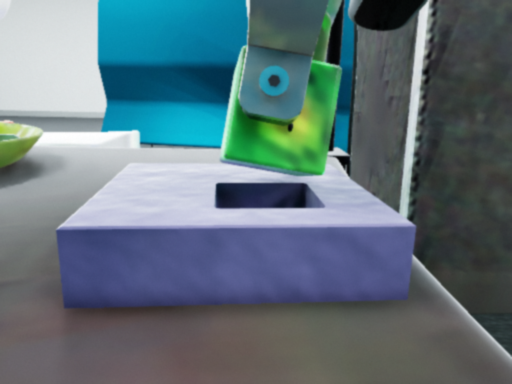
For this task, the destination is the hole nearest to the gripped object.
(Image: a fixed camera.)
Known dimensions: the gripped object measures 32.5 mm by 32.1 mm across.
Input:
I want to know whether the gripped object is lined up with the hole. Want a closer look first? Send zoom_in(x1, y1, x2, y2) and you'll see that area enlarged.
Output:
zoom_in(170, 40, 400, 270)
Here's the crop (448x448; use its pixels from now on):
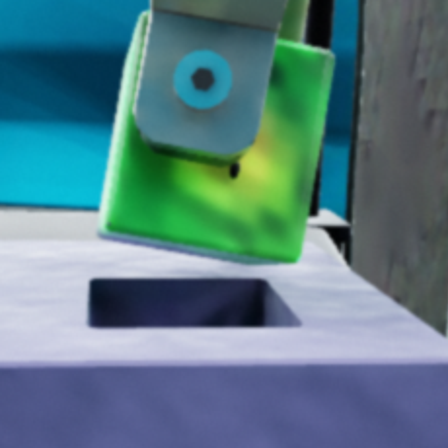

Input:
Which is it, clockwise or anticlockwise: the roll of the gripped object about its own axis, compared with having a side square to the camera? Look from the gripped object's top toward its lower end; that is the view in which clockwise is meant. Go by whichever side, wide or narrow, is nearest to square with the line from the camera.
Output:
anticlockwise

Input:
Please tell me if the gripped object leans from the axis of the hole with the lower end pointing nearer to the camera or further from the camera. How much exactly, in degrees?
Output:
14° nearer

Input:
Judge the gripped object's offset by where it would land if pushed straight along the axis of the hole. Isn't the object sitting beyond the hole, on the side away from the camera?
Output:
Yes

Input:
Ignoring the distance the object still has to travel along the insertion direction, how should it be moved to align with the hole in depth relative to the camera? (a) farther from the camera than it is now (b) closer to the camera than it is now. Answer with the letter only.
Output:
b

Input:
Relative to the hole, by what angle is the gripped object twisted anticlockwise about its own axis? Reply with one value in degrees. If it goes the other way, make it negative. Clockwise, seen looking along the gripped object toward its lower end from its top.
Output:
2

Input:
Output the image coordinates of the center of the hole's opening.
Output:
(186, 300)

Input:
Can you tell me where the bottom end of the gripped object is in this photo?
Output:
(188, 251)

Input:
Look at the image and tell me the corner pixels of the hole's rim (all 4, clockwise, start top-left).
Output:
(88, 278), (264, 278), (308, 327), (86, 328)

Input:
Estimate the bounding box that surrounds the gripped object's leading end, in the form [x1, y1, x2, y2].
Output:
[92, 229, 304, 267]

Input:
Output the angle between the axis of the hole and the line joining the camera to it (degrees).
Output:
76

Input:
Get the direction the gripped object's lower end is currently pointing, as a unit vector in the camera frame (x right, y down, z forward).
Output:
[-0.17, 0.99, 0.00]

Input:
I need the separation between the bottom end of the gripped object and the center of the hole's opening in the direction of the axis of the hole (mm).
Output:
7.2

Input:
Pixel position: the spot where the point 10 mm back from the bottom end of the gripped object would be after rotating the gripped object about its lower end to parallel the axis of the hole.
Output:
(190, 194)

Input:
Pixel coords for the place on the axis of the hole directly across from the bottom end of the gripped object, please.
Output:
(187, 258)

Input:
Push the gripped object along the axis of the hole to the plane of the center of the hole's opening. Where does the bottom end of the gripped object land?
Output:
(187, 290)
